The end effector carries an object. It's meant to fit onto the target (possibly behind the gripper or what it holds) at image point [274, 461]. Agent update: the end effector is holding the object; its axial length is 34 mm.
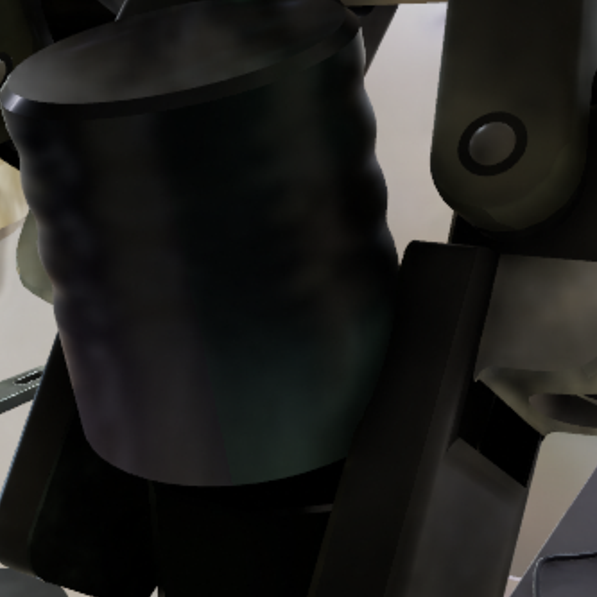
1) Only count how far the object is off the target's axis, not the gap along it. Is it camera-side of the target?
Yes.
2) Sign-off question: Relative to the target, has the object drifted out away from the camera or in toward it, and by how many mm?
In toward the camera, 4.0 mm
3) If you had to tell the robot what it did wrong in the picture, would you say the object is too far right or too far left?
I'd say it's too far left.
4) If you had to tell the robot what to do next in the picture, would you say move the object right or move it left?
I'd say move it right.
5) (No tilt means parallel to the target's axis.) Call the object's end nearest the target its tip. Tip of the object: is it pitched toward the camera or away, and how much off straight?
Away, 9°
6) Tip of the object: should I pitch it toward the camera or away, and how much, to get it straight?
Toward, 9°
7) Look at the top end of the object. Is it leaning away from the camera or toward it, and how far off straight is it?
Toward the camera, 9 degrees
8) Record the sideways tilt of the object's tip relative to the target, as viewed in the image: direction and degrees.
Right, 6°
